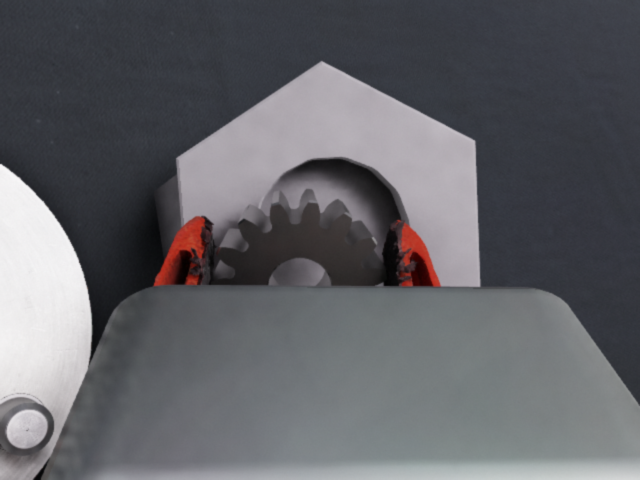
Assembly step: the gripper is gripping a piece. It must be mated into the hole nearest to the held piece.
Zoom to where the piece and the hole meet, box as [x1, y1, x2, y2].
[120, 70, 490, 440]
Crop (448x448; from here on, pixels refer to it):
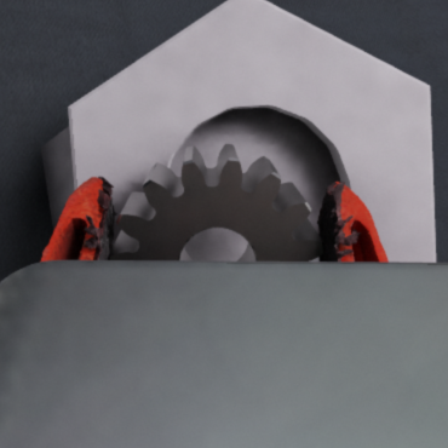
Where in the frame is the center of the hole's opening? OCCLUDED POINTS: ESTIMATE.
(256,200)
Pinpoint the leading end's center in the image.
(215,236)
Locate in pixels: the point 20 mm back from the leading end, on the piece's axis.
(217,258)
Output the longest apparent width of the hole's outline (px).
190 px
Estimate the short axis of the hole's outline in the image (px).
187 px
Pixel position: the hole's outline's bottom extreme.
(256,294)
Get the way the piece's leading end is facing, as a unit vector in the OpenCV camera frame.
[-0.05, -0.19, 0.98]
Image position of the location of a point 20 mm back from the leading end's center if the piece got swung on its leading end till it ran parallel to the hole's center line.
(215,249)
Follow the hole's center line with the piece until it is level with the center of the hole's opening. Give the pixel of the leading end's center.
(215,232)
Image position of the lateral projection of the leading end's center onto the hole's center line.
(258,203)
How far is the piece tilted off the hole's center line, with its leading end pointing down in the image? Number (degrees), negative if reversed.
-6
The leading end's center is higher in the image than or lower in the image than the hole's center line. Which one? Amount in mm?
Lower, 7.5 mm
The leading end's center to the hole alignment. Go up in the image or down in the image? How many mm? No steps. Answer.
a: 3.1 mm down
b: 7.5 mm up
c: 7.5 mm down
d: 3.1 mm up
b
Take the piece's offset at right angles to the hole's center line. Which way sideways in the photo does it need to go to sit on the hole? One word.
right
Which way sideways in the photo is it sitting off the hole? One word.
left
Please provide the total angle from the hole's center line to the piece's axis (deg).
6°
